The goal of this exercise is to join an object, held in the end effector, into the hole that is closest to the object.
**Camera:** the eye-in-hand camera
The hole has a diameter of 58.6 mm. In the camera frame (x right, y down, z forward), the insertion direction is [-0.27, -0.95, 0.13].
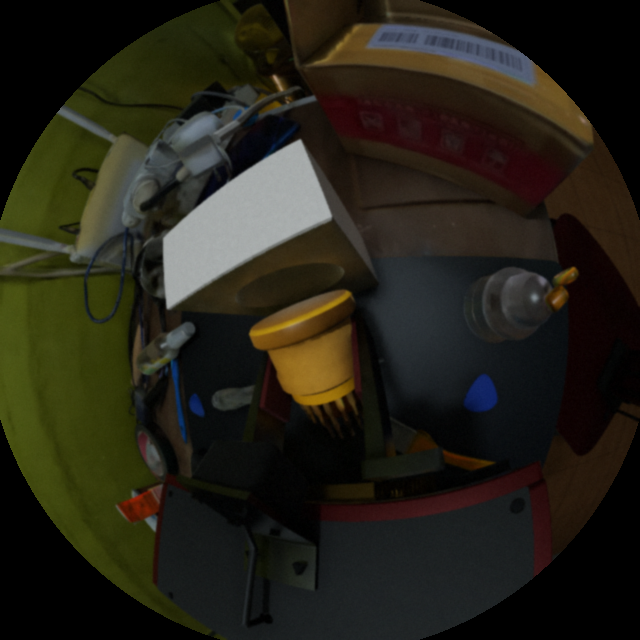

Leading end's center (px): [298, 308]
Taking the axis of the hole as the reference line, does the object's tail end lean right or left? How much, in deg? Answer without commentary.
Right, 6.9°
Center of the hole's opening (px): [290, 288]
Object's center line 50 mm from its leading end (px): [331, 389]
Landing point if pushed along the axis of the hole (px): [292, 287]
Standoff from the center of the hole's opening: 0.0115 m
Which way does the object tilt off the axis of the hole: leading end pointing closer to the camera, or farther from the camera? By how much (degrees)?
Closer, 18.6°
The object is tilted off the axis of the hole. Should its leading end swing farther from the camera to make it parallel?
Yes
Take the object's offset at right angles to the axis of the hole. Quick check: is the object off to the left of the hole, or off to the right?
It's off to the right.
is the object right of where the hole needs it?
yes
